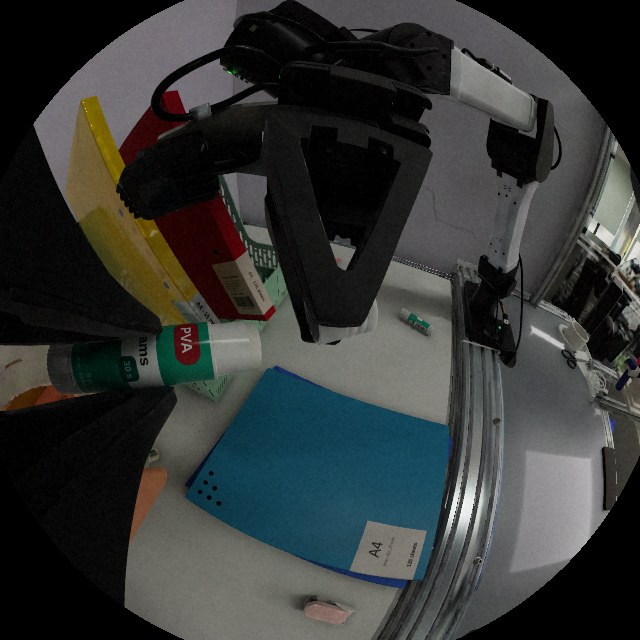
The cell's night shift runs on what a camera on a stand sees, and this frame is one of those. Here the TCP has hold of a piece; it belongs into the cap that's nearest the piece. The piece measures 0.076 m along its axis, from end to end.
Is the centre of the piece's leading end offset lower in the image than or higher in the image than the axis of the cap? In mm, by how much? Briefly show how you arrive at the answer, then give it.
Leading end at [256, 344], cap at [311, 316]
Gap along the axis ≈ 20.1 mm
Pushed straight in, it lands at [311, 331]
Its miss has a component of 14.6 px down in the image
Scale that way ≈ 2.9 px/mm
Offset = 14.6 / 2.9 = 5.0 mm
So: lower, 5.0 mm

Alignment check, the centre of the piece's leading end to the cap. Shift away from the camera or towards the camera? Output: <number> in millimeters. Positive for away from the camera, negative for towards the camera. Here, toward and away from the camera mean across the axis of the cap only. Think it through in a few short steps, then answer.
Leading end at [256, 344], cap at [311, 316]
Gap along the axis ≈ 20.1 mm
Pushed straight in, it lands at [311, 331]
Its miss has a component of 3.2 px away from the camera
Scale that way ≈ 0.54 px/mm
Offset = 3.2 / 0.54 = 5.9 mm
So: -5.9

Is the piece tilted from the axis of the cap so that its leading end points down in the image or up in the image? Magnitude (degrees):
down, 6 degrees

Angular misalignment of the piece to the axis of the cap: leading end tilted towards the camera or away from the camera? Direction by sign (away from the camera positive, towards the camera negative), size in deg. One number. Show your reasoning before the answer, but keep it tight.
If it were straight, the piece would be seen about 93° from end-on
It's seen about 78° from end-on
Its tail end leans 93 - 78 = 15° towards the camera, so its leading end points away from the camera
So: +15

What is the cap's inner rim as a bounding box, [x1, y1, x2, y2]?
[304, 290, 319, 342]

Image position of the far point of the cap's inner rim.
[307, 318]

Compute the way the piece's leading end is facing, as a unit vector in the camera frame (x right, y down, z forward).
[0.88, -0.10, 0.47]

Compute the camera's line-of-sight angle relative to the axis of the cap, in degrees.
79 degrees

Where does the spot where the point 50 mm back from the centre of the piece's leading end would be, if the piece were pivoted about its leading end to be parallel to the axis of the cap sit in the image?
[134, 372]
